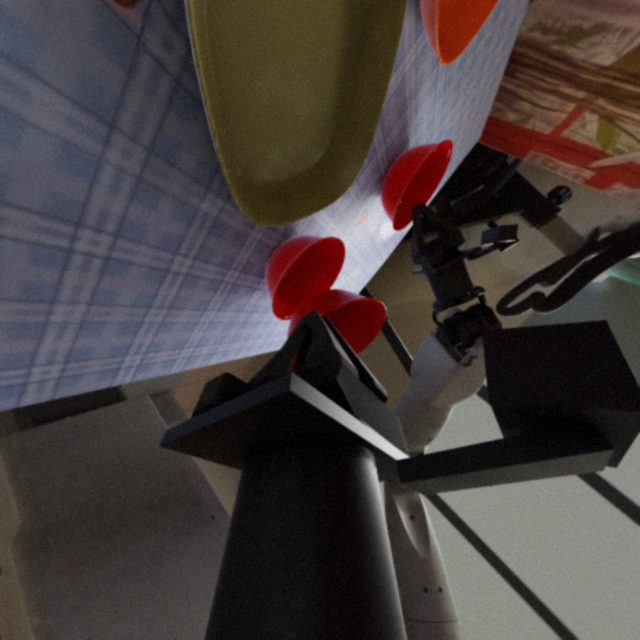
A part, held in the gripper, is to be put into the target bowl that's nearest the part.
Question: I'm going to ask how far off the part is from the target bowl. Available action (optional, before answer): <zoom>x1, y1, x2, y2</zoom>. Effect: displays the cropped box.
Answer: <zoom>210, 230, 400, 420</zoom>
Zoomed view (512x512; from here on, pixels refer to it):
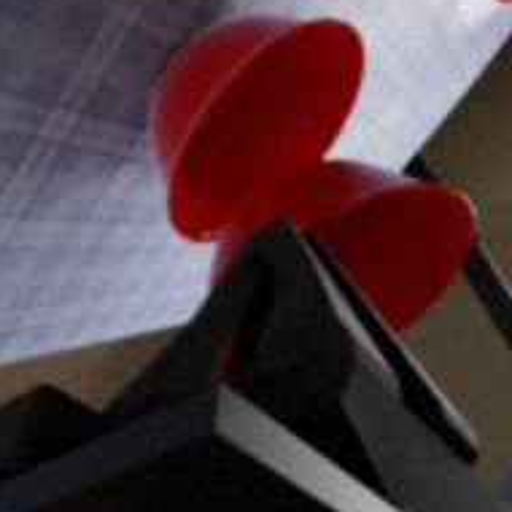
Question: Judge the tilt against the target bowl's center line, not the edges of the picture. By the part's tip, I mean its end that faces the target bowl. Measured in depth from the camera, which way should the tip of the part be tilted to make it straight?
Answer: Toward the camera
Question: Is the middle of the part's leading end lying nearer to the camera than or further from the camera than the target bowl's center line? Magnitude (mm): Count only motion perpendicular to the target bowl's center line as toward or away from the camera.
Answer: Can't tell exactly from this view: somewhere between 11.0 mm nearer and 0.0 mm. A closer look or another angle would help.
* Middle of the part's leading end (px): x=287, y=215
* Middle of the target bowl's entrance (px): x=274, y=142
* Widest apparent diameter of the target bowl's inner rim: 264 px
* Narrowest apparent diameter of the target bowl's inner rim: 117 px
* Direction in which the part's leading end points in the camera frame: [-0.47, -0.69, 0.55]
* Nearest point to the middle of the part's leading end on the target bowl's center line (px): x=320, y=181
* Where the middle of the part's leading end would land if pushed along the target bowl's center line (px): x=242, y=175
